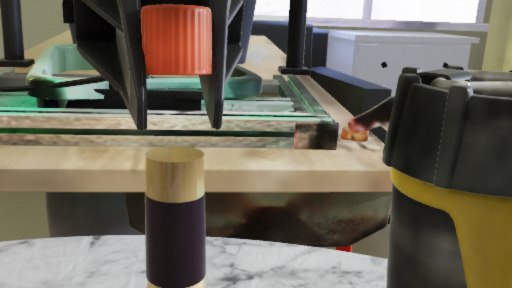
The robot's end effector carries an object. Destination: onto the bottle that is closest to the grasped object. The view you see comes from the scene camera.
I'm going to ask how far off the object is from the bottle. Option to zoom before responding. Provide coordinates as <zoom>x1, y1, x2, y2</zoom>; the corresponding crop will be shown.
<zoom>20, 0, 260, 240</zoom>
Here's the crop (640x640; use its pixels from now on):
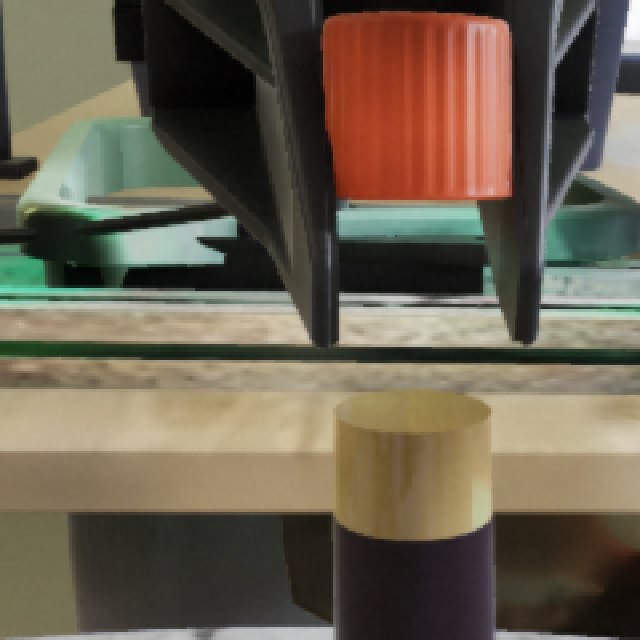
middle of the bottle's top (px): (412, 409)
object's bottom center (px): (420, 196)
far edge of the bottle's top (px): (413, 388)
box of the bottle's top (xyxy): [333, 389, 490, 432]
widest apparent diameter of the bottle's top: 157 px
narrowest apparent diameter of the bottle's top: 44 px
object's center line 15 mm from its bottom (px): (417, 76)
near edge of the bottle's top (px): (412, 432)
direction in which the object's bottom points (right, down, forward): [0.00, 0.98, 0.18]
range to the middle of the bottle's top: 18.7 cm

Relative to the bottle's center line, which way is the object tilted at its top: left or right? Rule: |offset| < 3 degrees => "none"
none

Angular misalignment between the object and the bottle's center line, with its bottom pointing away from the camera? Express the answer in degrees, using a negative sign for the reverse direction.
-5

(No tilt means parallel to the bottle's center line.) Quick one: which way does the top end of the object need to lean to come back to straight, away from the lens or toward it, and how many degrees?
Toward the lens, 5°
